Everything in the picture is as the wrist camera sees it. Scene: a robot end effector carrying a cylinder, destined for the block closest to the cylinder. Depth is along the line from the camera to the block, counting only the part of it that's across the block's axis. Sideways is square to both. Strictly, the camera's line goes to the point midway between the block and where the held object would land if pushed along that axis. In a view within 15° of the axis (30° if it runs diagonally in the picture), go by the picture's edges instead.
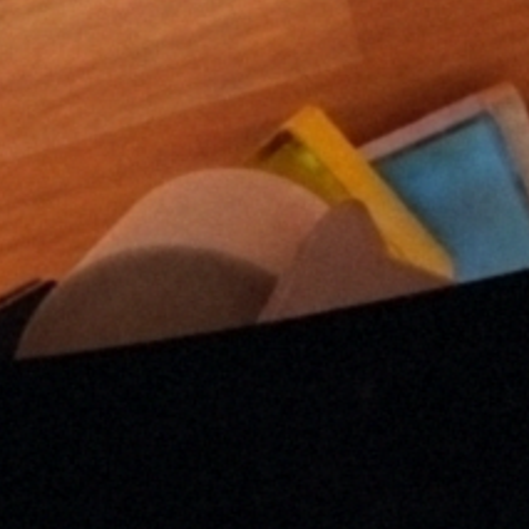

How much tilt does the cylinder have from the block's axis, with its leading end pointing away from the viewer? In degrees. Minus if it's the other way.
-3
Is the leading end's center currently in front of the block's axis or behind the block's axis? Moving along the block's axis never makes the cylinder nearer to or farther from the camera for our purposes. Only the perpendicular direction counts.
in front
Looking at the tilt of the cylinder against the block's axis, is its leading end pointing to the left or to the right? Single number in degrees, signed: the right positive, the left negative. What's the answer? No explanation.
-3
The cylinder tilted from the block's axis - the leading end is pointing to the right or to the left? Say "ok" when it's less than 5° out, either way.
ok
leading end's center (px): (235, 303)
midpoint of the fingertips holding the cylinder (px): (194, 276)
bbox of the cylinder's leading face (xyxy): [99, 166, 377, 432]
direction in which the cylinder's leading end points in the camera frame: [0.22, -0.24, 0.95]
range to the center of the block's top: 13.7 cm
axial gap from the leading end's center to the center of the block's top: 13.4 mm
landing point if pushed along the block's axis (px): (254, 274)
